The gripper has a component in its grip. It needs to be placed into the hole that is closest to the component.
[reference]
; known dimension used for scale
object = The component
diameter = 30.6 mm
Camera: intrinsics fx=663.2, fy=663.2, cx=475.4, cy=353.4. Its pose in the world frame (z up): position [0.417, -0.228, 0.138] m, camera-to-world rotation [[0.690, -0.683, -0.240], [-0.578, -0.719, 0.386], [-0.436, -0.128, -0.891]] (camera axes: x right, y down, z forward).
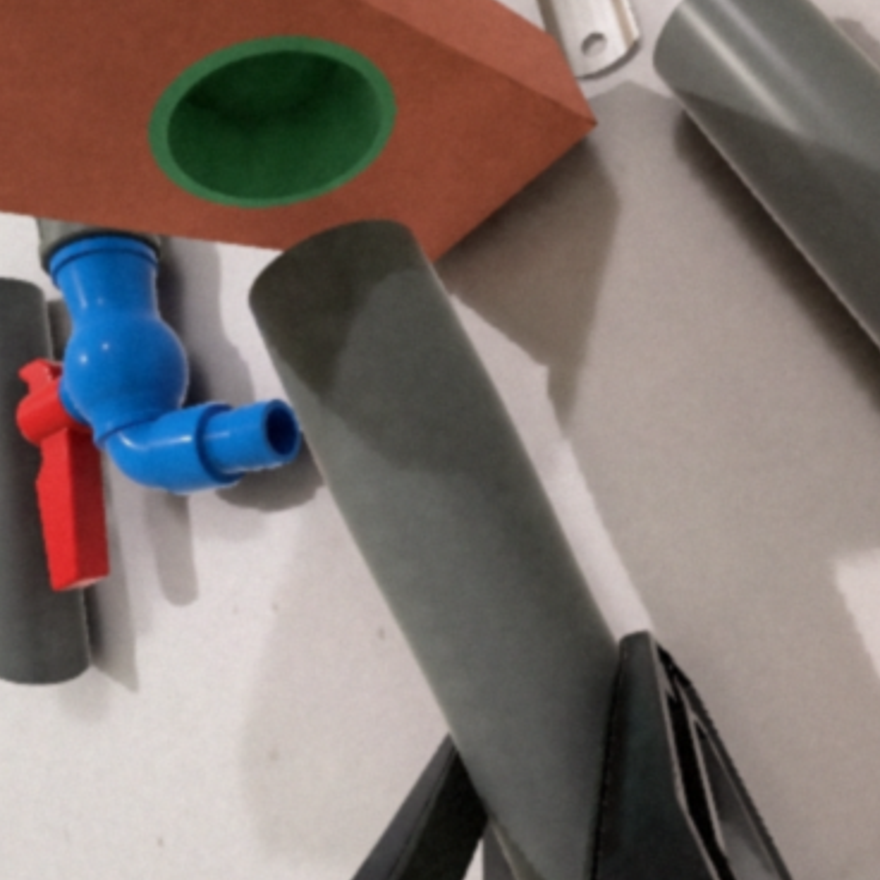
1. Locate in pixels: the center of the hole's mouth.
(280, 134)

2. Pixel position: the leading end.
(334, 272)

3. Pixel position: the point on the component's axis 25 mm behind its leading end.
(396, 401)

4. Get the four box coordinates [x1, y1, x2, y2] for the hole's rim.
[167, 51, 380, 198]

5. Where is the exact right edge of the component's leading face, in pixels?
(414, 238)

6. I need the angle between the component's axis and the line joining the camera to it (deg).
65.0

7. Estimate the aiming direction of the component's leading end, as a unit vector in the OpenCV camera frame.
[-0.45, -0.86, 0.23]

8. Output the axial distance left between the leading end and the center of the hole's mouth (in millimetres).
17

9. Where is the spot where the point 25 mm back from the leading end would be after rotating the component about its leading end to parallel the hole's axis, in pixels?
(378, 407)

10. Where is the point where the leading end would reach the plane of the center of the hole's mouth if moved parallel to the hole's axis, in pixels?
(306, 189)

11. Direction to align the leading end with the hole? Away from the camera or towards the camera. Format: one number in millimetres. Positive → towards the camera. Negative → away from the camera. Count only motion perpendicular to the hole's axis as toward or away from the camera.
15

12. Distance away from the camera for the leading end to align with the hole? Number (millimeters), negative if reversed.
-15

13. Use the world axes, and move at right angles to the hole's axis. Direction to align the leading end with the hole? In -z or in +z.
+z

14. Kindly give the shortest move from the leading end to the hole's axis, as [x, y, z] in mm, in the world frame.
[6.6, -2.1, 13.9]

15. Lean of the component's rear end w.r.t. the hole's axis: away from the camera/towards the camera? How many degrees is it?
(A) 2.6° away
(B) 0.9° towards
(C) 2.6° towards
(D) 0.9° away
A

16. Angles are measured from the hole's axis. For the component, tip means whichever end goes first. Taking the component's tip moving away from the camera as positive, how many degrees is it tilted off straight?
-2.6°

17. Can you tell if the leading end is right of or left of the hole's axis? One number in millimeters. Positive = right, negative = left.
1

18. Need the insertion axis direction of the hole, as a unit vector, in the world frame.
[0.30, 0.95, 0.00]

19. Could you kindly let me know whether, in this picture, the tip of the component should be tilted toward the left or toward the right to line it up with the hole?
The tip should be tilted toward the right.

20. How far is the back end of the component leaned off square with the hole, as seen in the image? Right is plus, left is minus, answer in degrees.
7.0°
